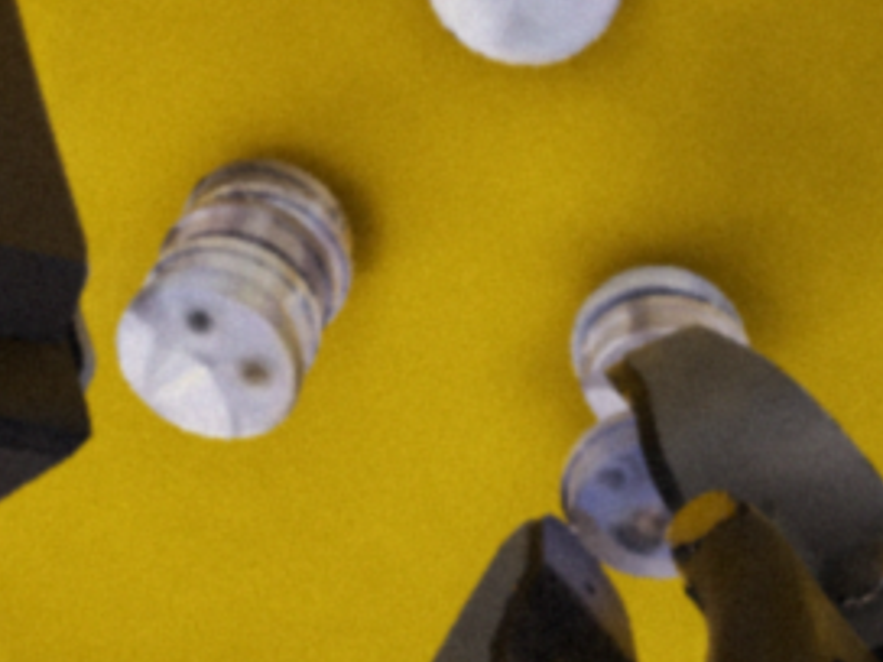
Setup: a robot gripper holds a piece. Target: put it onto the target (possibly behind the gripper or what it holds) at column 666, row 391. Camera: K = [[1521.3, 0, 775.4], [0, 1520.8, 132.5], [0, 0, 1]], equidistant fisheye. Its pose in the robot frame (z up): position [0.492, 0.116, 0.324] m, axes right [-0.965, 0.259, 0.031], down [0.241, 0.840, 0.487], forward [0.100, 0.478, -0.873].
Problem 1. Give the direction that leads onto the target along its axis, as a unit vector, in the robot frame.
[0.00, 0.00, -1.00]
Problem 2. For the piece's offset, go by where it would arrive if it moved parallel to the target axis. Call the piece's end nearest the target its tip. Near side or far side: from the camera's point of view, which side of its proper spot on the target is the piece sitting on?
Near side
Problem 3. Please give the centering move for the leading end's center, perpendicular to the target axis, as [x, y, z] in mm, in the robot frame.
[0.0, 1.7, 0.0]
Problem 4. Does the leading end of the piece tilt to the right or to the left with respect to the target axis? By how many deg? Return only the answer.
Left, 4°
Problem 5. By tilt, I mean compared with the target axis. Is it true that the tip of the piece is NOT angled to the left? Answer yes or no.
no
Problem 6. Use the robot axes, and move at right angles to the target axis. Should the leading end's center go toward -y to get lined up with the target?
No
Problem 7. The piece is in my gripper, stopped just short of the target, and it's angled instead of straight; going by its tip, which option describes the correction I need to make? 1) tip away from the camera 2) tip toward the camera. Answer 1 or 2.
2
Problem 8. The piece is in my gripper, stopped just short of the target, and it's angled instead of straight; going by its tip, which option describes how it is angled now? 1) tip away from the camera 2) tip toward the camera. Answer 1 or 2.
1
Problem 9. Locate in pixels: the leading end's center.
(658, 482)
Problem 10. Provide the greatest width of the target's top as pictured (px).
161 px
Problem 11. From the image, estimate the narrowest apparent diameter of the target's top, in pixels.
124 px
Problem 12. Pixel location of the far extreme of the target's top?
(663, 452)
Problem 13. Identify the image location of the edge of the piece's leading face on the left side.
(560, 480)
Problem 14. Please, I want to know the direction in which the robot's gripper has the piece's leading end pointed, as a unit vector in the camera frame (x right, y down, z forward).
[-0.10, -0.41, 0.91]
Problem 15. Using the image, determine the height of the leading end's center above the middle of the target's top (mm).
21.3 mm
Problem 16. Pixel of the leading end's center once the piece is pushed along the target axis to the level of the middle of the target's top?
(663, 382)
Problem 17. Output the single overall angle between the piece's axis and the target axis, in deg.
6°
